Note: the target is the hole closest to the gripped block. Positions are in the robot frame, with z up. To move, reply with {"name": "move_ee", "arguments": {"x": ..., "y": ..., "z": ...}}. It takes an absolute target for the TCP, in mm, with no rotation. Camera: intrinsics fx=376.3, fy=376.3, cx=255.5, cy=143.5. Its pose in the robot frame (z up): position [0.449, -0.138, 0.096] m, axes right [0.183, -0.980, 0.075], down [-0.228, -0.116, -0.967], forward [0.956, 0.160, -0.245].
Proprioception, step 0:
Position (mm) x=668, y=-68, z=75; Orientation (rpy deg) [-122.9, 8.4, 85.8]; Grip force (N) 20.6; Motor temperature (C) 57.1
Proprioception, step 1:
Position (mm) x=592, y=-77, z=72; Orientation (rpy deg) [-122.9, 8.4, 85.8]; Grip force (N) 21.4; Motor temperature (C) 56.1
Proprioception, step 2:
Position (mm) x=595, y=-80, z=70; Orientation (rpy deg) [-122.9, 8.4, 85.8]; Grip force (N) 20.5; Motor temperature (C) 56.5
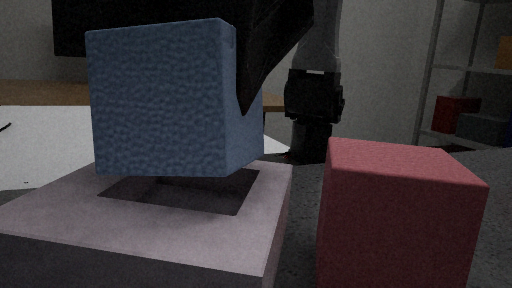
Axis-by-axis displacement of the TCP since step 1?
x=3, y=-3, z=-2
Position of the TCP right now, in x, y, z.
x=595, y=-80, z=70
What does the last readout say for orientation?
[-122.9, 8.4, 85.8]
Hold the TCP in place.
{"name": "move_ee", "arguments": {"x": 595, "y": -80, "z": 70}}
